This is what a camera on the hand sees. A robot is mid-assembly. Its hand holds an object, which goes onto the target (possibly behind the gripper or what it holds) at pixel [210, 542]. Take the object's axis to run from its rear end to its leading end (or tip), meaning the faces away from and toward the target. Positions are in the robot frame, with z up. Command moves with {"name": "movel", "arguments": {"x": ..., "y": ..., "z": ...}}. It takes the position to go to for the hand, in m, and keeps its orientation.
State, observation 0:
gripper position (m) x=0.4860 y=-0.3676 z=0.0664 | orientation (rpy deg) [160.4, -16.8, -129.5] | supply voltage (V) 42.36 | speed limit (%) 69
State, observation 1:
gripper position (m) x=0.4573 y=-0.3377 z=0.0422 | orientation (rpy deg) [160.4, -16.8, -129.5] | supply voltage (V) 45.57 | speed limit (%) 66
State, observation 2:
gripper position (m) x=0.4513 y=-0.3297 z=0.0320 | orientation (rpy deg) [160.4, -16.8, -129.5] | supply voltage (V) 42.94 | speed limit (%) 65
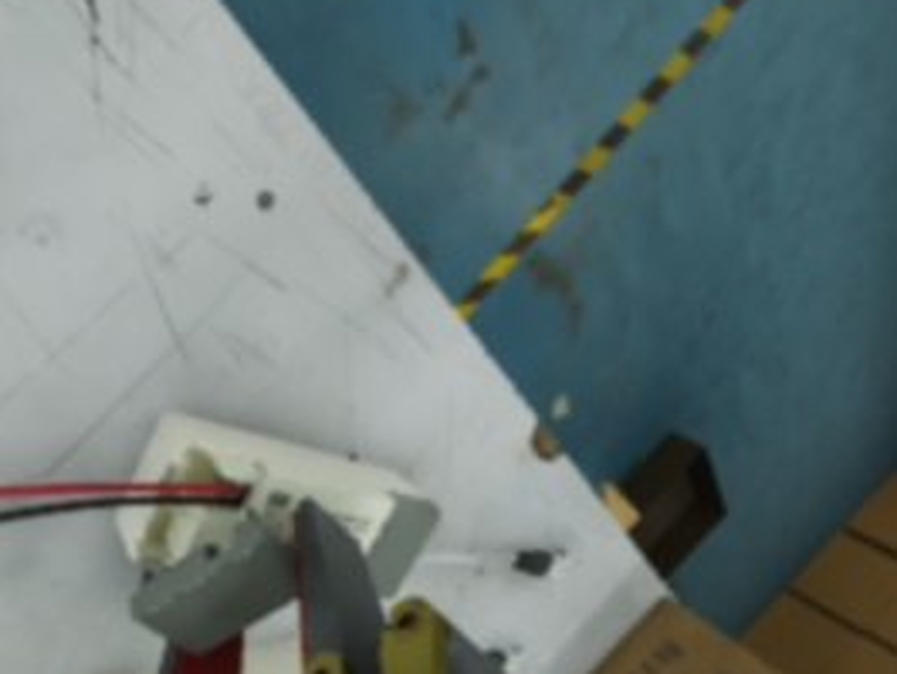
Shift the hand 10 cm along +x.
{"name": "movel", "arguments": {"x": 0.5513, "y": -0.3297, "z": 0.0320}}
